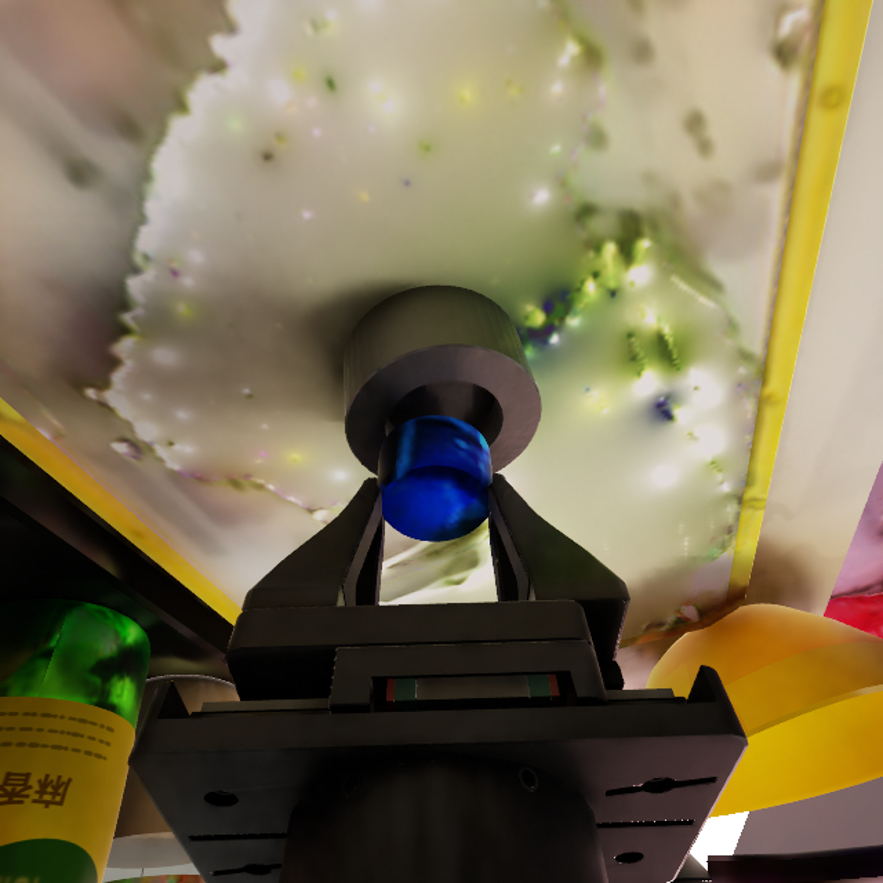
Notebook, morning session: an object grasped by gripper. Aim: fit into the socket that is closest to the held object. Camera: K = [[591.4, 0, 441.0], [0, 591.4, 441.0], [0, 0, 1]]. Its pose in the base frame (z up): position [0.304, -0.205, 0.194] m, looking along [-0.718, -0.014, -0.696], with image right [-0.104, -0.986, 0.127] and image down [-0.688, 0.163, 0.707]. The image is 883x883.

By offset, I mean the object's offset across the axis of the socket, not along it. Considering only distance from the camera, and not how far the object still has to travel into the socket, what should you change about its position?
Move it closer to the camera
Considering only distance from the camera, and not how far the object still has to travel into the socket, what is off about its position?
It is too far from the camera
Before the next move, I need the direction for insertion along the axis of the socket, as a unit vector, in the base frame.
[0.00, 0.00, -1.00]
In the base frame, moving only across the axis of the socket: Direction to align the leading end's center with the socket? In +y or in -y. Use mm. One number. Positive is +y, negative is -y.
-5.1
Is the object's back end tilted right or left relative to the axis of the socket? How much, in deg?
Left, 5°
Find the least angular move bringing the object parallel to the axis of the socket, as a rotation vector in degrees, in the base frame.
[5, -6, 0]
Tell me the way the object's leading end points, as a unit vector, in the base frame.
[-0.11, -0.09, -0.99]
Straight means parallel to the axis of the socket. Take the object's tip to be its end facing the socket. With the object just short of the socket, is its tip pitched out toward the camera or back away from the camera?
Back away from the camera
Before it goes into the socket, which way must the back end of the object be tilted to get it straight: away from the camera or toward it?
The back end must be tilted 7° away from the camera.
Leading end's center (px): [434, 459]
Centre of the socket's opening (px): [444, 426]
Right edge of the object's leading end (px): [489, 453]
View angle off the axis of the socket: 45°
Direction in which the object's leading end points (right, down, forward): [-0.02, -0.64, 0.77]
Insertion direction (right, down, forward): [-0.13, -0.71, 0.70]
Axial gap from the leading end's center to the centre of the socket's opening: 5.7 mm
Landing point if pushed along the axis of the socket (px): [432, 447]
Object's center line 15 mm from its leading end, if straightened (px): [440, 493]
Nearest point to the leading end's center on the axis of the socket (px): [447, 438]
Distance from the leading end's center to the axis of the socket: 10.3 mm
